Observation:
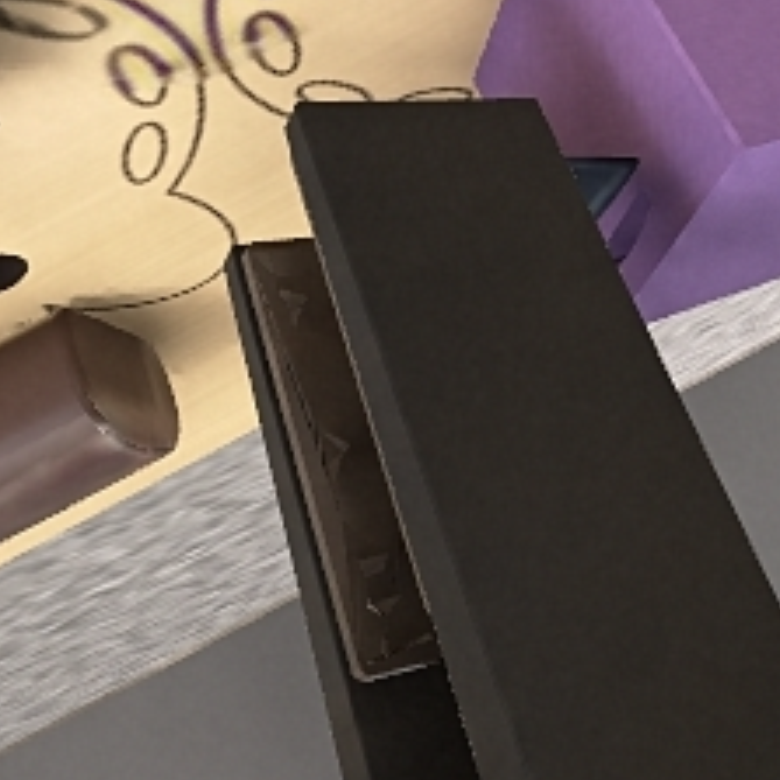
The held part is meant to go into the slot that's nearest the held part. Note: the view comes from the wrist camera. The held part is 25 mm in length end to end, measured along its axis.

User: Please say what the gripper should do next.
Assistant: Swing the held part's rear end 13° toward the bottom of the picture and 3° to the far side, pivoting on its leading end. Shift the held part 5 mm toward the bottom of the picture and 2 mm to the far side. Then guide it straight in.
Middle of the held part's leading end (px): [609, 200]
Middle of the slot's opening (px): [622, 240]
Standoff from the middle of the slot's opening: 1 mm
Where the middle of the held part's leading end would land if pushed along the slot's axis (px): [617, 197]
